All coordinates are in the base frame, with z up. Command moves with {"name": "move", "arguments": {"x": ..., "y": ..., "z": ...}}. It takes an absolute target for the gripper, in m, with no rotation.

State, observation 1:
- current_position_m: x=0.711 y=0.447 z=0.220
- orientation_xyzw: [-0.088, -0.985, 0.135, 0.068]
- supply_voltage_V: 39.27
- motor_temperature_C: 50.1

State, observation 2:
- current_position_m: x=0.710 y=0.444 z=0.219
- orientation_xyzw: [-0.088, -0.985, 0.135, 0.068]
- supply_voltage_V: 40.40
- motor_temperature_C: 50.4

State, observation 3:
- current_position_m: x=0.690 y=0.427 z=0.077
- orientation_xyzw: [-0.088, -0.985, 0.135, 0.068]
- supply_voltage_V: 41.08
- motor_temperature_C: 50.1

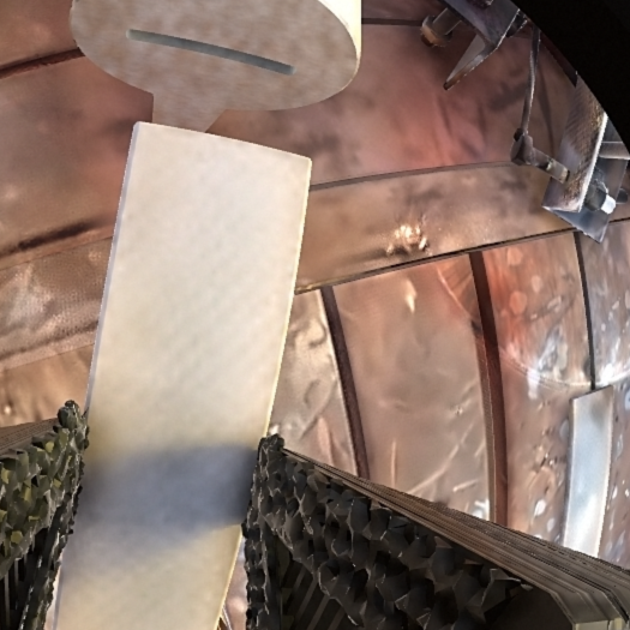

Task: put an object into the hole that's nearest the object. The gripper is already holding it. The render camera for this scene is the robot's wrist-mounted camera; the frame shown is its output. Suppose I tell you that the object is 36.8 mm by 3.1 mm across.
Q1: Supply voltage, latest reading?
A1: 41.08 V

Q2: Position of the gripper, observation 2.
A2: x=0.710 y=0.444 z=0.219
